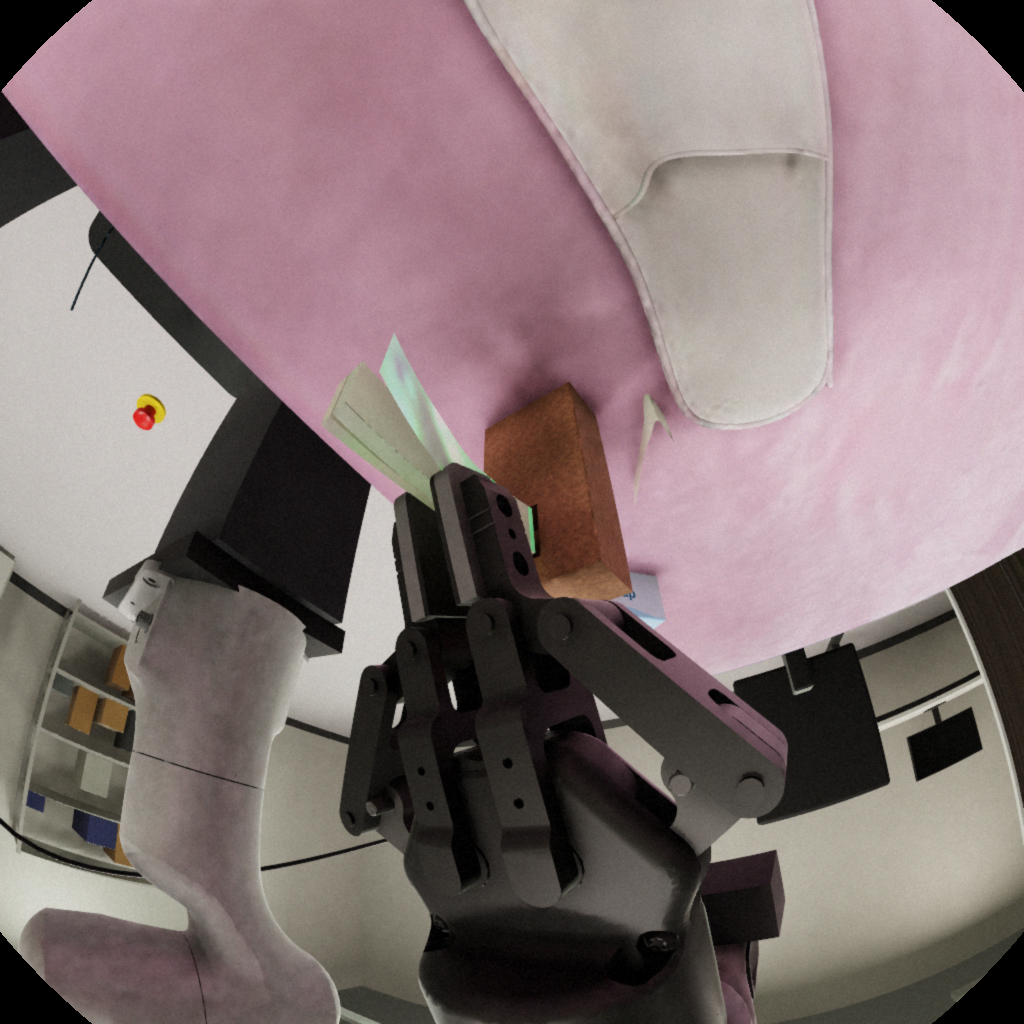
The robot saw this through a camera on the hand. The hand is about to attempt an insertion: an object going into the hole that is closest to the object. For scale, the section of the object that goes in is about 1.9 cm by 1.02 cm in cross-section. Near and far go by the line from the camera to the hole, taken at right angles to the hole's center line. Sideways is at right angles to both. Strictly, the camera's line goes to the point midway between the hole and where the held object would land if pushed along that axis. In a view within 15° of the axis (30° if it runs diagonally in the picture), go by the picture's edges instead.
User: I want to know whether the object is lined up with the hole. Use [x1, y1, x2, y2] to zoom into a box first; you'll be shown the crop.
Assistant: [370, 400, 580, 610]
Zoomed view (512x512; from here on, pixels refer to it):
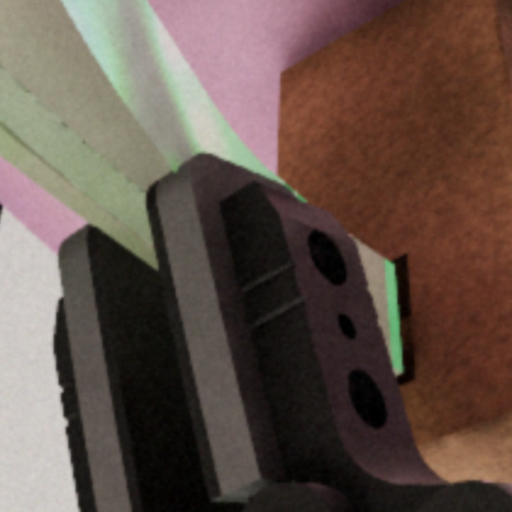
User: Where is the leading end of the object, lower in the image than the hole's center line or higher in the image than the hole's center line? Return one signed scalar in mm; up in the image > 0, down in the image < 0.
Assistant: 0
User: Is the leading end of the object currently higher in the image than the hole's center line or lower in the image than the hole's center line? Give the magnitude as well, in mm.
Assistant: 0 mm
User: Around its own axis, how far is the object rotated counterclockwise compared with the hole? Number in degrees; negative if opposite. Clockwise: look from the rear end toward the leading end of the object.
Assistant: 2
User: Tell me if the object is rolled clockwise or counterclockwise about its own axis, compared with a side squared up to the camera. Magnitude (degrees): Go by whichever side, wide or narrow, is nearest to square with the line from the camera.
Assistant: Clockwise, 36°
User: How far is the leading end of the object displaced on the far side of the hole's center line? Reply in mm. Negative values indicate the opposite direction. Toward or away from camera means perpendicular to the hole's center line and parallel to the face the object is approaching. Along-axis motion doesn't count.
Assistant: -3
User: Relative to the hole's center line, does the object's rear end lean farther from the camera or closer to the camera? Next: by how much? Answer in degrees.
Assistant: Farther, 1°
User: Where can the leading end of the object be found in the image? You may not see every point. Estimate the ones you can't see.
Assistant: [370, 330]
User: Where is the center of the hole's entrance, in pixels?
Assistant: [372, 330]
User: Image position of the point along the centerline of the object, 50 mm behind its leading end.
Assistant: [109, 118]
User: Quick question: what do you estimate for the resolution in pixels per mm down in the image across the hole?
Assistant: 7.0
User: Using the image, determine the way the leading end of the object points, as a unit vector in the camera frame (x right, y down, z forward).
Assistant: [0.60, 0.51, 0.62]
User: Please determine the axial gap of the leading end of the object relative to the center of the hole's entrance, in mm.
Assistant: 3 mm
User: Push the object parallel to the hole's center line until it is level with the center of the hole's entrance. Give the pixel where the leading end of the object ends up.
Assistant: [382, 339]
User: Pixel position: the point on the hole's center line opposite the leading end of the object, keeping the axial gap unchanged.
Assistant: [361, 321]
